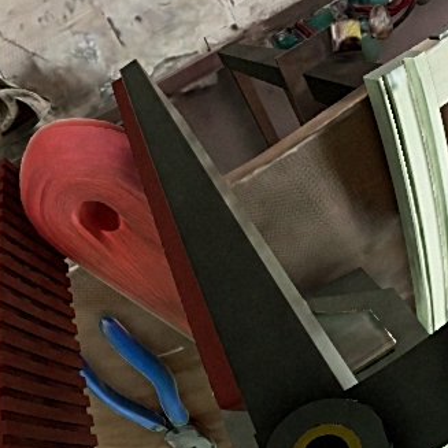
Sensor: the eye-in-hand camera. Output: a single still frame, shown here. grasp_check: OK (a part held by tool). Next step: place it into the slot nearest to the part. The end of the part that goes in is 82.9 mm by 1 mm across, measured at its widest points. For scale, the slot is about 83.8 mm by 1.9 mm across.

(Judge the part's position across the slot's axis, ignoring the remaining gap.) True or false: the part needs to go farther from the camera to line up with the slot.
True

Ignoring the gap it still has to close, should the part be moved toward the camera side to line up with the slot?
No

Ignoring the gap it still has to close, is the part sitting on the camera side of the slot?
Yes

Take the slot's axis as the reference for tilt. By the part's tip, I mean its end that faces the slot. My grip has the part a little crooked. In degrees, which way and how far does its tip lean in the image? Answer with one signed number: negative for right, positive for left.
-7°

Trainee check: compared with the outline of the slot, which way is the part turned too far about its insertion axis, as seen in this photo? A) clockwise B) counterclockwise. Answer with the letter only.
A

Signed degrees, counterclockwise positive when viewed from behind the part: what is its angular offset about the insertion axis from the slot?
-2

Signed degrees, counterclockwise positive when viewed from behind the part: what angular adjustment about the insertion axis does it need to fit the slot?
+2
